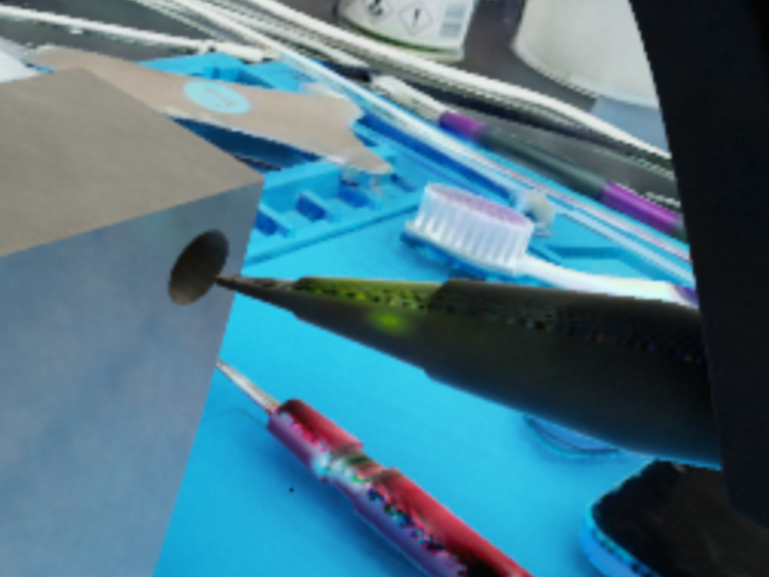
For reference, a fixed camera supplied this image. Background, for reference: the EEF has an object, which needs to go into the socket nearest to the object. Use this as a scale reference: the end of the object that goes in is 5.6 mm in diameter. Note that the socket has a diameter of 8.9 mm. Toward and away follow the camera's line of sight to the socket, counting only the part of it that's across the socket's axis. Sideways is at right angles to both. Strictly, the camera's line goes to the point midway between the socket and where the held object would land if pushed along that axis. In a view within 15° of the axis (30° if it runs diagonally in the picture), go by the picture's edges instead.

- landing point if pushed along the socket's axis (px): (197,265)
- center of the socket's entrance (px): (198,267)
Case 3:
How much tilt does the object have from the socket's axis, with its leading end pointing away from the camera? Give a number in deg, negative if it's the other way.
11
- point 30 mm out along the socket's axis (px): (417,423)
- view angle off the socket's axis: 58°
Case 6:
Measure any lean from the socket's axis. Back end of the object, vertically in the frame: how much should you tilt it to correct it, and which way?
17°, down
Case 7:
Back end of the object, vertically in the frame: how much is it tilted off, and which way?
17°, up
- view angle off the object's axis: 50°
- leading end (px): (218,279)
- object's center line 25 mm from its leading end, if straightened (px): (402,410)
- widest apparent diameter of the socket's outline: 85 px
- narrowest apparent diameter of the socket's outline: 44 px
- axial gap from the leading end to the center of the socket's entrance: 3.1 mm
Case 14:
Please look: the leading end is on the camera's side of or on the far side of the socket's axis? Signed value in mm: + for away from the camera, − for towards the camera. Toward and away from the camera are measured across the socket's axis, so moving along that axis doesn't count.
-0.5
